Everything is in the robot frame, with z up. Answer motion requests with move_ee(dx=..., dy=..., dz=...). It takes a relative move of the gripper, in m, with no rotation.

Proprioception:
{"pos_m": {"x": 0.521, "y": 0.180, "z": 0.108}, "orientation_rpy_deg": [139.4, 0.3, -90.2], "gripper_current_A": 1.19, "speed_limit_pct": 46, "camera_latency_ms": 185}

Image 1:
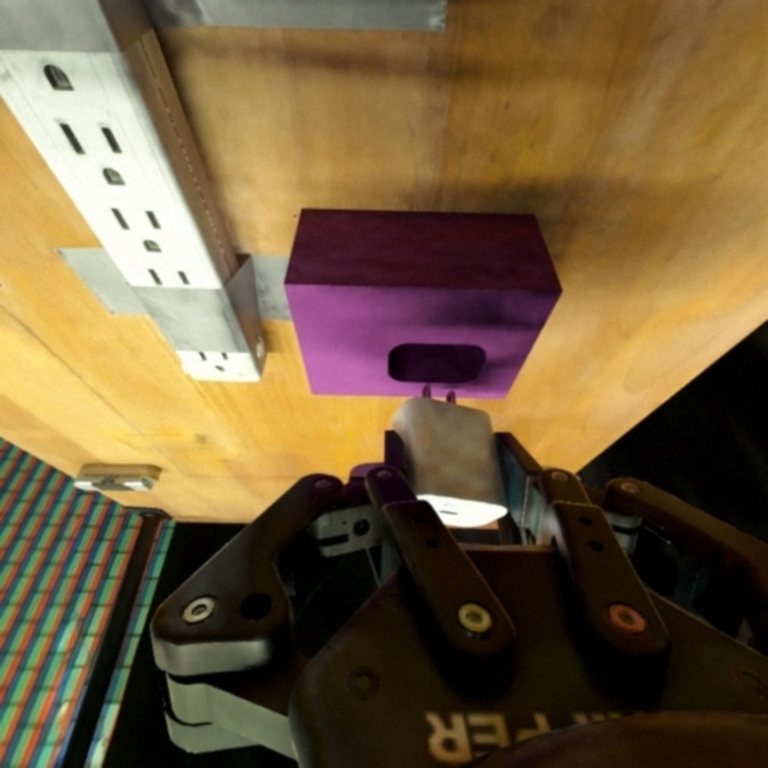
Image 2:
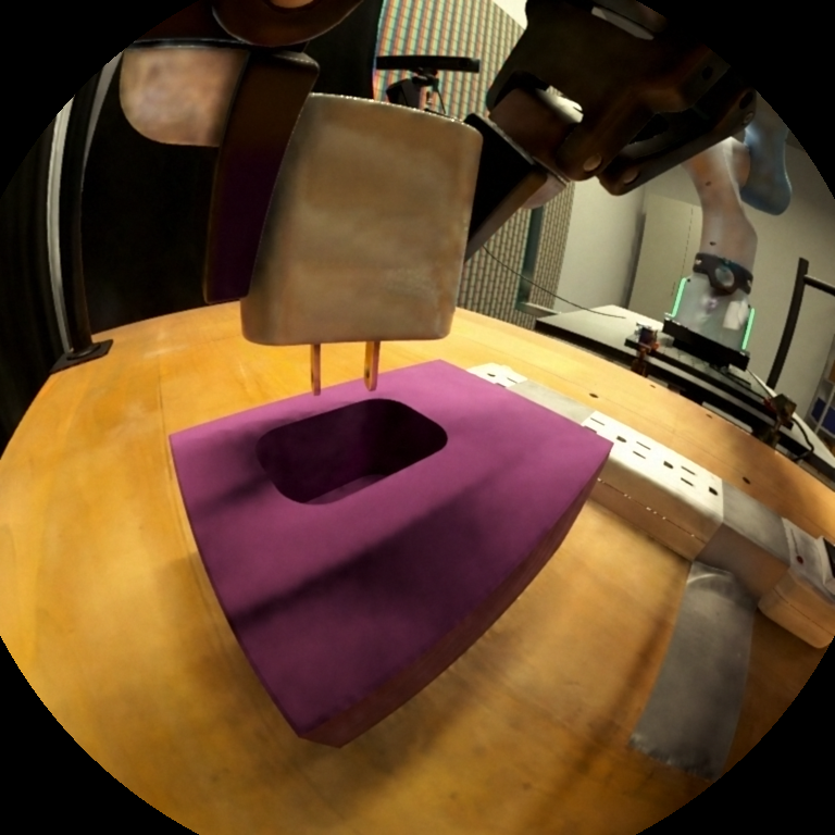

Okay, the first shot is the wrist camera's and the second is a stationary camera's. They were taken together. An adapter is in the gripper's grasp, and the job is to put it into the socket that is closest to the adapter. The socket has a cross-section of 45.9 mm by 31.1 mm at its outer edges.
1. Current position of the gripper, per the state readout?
{"x": 0.521, "y": 0.180, "z": 0.108}

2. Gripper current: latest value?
1.19 A

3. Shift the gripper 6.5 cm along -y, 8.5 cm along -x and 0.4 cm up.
move_ee(dx=-0.085, dy=-0.065, dz=0.004)

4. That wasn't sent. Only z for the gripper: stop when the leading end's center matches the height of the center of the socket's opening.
move_ee(dx=0.000, dy=0.000, dz=-0.012)
